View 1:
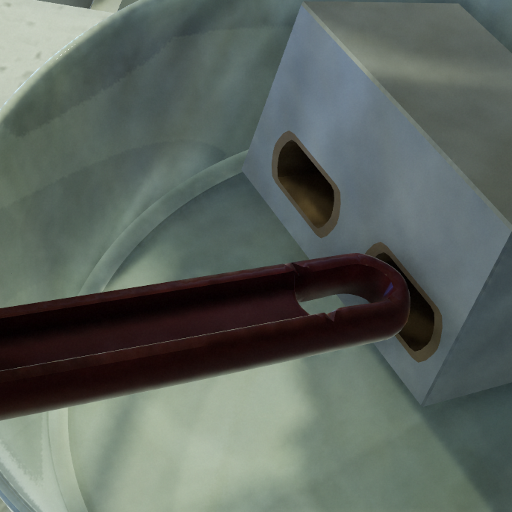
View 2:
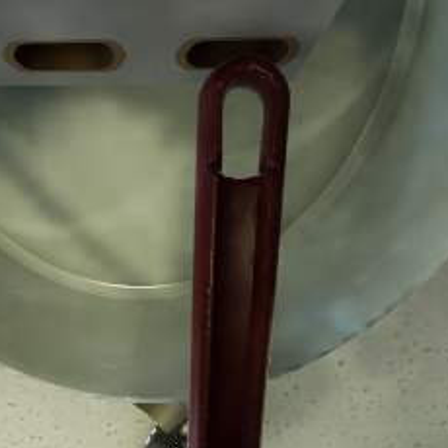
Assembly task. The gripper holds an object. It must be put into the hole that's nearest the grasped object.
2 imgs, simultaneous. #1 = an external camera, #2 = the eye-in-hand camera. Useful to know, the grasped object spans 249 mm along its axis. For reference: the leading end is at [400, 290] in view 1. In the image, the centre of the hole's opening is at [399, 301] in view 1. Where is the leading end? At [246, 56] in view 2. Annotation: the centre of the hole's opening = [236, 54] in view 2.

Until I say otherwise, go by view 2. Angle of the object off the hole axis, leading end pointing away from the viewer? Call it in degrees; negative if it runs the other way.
-1

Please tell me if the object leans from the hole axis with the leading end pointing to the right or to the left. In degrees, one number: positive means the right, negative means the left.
1

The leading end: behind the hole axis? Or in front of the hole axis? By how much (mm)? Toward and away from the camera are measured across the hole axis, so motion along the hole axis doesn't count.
In front, 4.4 mm

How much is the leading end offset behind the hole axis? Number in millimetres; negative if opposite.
-4.4

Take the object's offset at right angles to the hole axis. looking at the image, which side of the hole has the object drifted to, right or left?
right

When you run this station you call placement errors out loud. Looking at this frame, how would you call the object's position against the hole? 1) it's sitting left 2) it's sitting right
2

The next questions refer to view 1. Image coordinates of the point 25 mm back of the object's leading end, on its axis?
[297, 308]

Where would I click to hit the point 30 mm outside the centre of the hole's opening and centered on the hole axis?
[277, 325]

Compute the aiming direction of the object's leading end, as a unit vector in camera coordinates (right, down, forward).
[0.77, -0.07, 0.63]

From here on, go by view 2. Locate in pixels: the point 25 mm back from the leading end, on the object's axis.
[239, 182]

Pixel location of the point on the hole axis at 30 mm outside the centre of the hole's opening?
[231, 198]

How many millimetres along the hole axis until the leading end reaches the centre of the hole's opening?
2.6 mm

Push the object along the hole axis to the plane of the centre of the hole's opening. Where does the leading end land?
[246, 42]

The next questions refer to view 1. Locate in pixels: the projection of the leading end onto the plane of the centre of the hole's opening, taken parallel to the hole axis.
[410, 288]

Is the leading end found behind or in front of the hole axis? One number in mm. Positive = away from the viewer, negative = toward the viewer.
-4.4

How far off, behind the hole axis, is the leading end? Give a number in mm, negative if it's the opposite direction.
-4.4

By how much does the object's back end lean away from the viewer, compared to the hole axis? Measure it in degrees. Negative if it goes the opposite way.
1
